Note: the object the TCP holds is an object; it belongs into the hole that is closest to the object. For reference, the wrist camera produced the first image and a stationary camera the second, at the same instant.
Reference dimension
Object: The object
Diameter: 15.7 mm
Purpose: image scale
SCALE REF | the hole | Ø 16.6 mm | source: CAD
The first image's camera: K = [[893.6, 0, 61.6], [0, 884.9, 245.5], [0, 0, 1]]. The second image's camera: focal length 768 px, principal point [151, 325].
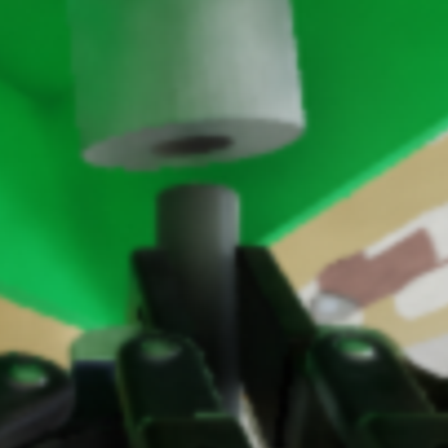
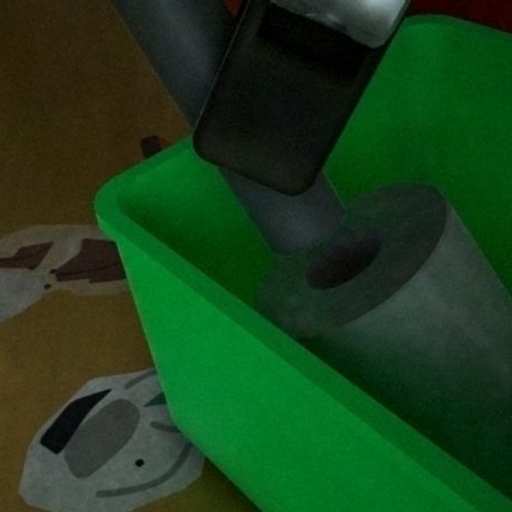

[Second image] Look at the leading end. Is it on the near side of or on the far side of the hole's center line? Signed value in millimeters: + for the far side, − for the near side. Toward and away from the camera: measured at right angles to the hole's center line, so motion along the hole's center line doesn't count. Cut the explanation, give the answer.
0.0
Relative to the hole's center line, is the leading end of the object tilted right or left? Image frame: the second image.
Left
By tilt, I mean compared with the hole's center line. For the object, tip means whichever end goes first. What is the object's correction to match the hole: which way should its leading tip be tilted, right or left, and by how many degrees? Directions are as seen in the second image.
Right, 5 degrees
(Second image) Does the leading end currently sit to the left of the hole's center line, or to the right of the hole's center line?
Left
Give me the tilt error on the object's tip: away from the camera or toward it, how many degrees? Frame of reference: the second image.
Toward the camera, 5°
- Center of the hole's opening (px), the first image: [190, 146]
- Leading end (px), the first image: [195, 190]
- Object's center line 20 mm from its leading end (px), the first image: [196, 293]
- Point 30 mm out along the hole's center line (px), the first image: [206, 302]
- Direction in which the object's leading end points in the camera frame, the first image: [0.01, -0.98, 0.18]
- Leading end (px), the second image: [310, 234]
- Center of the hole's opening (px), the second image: [343, 258]
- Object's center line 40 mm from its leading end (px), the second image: [195, 47]
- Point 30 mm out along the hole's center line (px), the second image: [252, 138]
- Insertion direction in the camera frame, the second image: [0.63, 0.67, 0.40]
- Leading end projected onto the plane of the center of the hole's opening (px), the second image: [333, 265]
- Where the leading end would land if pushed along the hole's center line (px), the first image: [191, 149]
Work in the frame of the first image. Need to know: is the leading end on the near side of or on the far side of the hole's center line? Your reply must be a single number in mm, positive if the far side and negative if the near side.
2.2
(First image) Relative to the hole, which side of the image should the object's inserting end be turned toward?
Left
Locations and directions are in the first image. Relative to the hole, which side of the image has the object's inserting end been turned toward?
Right
